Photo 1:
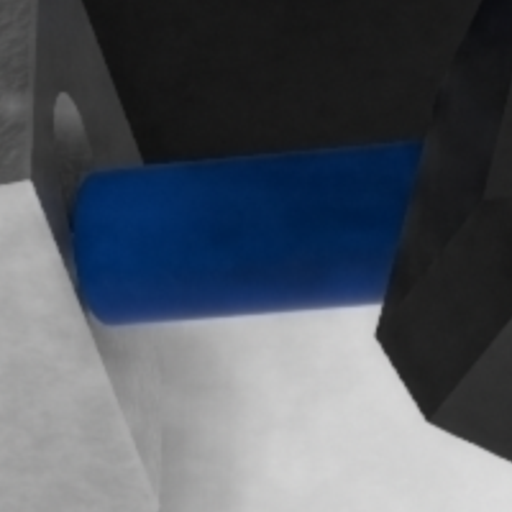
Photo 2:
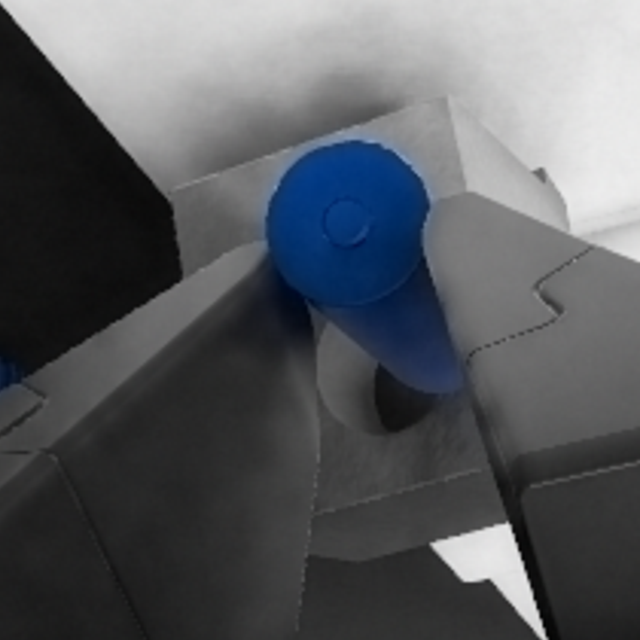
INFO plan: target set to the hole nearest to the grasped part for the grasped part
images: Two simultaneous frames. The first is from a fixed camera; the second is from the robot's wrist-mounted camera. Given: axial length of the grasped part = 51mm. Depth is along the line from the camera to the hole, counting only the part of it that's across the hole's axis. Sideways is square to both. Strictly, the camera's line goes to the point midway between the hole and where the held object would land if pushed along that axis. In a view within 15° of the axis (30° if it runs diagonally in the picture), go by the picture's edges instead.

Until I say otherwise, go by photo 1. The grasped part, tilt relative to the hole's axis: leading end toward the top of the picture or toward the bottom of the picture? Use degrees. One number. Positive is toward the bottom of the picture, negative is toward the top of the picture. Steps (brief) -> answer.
Leading end at [97, 249]
20 mm back along its center line: [301, 231]
If it were straight, that would be at [310, 210]
The difference has a component of 18.9 px toward the bottom of the picture
At about 11.08 px/mm, that's 18.9 / 11.08 = 1.7 mm
Its tail end leans asin(1.7 / 20) = 5° that way, so its leading end points toward the top of the picture
=> -5
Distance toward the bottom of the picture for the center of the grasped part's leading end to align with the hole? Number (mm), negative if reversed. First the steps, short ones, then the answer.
Leading end at [97, 249], hole at [79, 184]
Gap along the axis ≈ 1.6 mm
Pushed straight in, it lands at [80, 252]
Its miss has a component of 66.7 px toward the bottom of the picture
Scale that way ≈ 10.95 px/mm
Offset = 66.7 / 10.95 = 6.1 mm
=> -6.1
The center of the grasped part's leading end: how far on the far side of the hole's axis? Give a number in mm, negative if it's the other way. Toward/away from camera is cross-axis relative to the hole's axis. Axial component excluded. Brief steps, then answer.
Photo 1: leading end at [97, 249], hole at [79, 184]
Photo 2: leading end at [439, 330], hole at [382, 359]
Let g be the gap along the axis, d the offset away from photo 1's camera, and s the offset downward in photo 1
s ≈ 6.1 mm
In photo 1 it looks 0.5 mm out along the axis: 0.98 g + 0.2 d = 0.5
In photo 2 it looks -4.4 mm out along the axis: 0.42 g + 0.9 d - 0.08 s = -4.4
Solving: g = 1.5 mm, d = -5.1 mm
=> -5.1
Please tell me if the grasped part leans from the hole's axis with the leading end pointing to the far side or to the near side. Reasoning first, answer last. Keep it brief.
If it were straight, the grasped part would be seen about 78° from end-on
It's seen about 68° from end-on
Its tail end leans 78 - 68 = 10° to the near side, so its leading end points to the far side
=> Far side
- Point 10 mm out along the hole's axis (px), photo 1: [185, 165]
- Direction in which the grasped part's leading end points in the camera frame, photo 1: [-0.92, 0.08, 0.38]
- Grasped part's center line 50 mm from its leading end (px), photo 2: [347, 221]
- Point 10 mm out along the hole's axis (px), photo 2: [347, 343]
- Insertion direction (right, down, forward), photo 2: [0.34, 0.24, 0.91]
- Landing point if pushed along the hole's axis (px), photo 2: [443, 333]
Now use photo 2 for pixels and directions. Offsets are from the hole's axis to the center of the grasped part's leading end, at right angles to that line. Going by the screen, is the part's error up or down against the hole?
The error is up on the screen.
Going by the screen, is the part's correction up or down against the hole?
The correction is down on the screen.
